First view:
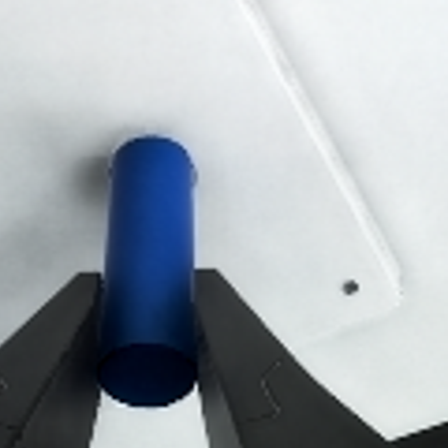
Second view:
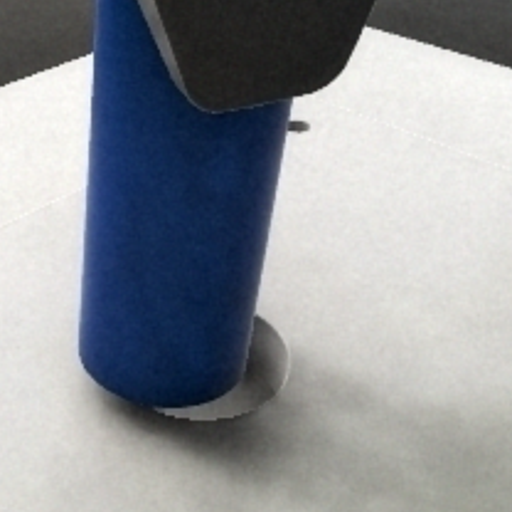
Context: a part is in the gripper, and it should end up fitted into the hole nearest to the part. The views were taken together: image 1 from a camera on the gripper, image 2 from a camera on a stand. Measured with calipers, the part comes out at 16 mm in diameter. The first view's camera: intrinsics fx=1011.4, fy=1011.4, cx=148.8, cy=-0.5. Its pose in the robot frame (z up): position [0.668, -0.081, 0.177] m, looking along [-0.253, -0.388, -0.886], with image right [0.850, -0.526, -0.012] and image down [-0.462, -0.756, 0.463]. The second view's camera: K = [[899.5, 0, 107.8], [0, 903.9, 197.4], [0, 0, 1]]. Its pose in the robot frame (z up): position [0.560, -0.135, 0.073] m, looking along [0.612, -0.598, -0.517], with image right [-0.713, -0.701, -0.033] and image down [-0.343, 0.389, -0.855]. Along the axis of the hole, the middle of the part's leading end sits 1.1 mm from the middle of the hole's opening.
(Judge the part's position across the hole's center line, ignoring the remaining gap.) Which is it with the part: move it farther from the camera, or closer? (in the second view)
Move it farther from the camera, 1.3 mm.
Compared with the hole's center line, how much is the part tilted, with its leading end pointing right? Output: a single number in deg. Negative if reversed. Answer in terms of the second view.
-5
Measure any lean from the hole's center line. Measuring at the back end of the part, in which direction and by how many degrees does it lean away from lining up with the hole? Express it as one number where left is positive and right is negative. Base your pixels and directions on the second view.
-5°
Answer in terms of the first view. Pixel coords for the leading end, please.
(152, 165)
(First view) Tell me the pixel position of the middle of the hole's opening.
(152, 177)
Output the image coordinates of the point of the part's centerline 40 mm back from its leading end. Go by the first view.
(148, 331)
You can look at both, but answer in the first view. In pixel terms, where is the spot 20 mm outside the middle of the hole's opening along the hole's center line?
(151, 244)
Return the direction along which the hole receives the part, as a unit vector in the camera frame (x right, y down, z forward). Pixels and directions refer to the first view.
[0.01, -0.46, 0.89]
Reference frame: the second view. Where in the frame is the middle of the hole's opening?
(198, 353)
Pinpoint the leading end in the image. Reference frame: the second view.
(161, 352)
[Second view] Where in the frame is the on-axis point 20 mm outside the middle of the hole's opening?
(202, 173)
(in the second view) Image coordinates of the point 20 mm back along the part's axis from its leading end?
(182, 167)
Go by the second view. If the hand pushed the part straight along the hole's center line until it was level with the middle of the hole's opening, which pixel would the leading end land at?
(161, 361)
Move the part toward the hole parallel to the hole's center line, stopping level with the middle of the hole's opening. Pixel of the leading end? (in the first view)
(152, 161)
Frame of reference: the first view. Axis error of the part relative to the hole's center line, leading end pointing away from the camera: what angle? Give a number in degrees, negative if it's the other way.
-5
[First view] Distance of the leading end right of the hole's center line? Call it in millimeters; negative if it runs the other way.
-0.2
